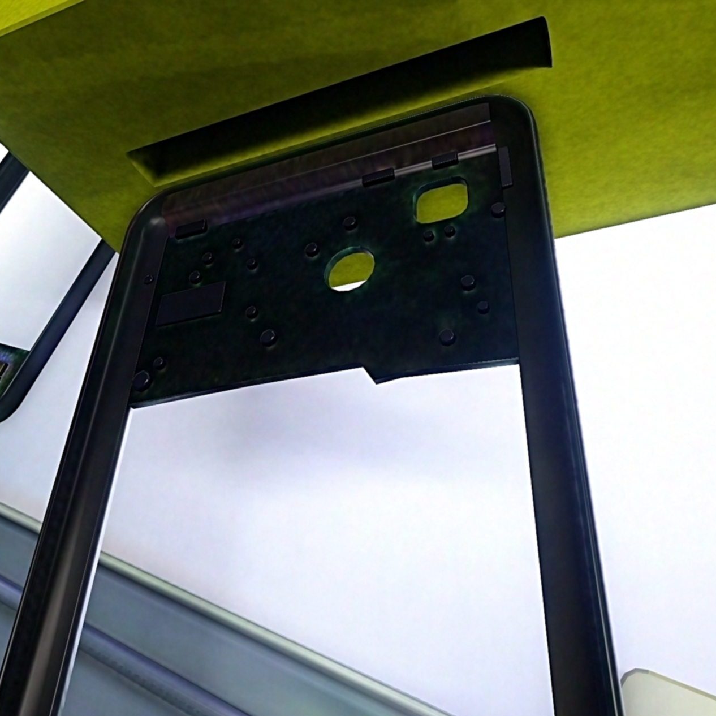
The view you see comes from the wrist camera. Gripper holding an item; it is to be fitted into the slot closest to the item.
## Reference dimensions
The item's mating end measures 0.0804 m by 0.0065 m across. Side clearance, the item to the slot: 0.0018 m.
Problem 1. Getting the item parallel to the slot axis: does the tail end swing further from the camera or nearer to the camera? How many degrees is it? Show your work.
Leading end at [317, 155]
50 mm back along its center line: [295, 386]
If it were straight, that would be at [298, 387]
The difference has a component of 0.5 px nearer to the camera
At about 3.1 px/mm, that's 0.5 / 3.1 = 0.2 mm
Its tail end leans asin(0.2 / 50) = 0° that way
Answer: 0°
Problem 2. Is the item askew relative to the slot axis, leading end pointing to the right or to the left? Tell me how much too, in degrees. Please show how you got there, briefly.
Leading end at [317, 155]
50 mm back along its center line: [295, 386]
If it were straight, that would be at [298, 387]
The difference has a component of 3.7 px to the left
At about 6.61 px/mm, that's 3.7 / 6.61 = 0.6 mm
Its tail end leans asin(0.6 / 50) = 1° that way, so its leading end points to the right
Answer: 1° right
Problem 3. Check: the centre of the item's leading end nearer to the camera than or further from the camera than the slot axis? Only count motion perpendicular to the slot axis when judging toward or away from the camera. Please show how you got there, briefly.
Leading end at [317, 155], slot at [321, 113]
Gap along the axis ≈ 5.9 mm
Pushed straight in, it lands at [319, 134]
Its miss has a component of 21.1 px further from the camera
Scale that way ≈ 4.24 px/mm
Offset = 21.1 / 4.24 = 5.0 mm
Answer: Further
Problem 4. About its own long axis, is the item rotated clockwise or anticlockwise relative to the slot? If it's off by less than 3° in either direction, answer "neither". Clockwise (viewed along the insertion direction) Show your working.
Across its leading end, its midline runs from [163, 200] to [503, 101]
Matched to the slot, that would run from [163, 199] to [503, 102]
So it's rolled about 0°
Answer: neither
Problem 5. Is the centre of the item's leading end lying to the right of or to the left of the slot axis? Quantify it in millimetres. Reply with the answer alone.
0.1 mm left
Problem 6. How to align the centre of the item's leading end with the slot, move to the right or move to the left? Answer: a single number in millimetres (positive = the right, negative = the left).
0.1
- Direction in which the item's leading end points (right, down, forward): [0.04, -0.86, 0.51]
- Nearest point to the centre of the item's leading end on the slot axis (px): [319, 135]
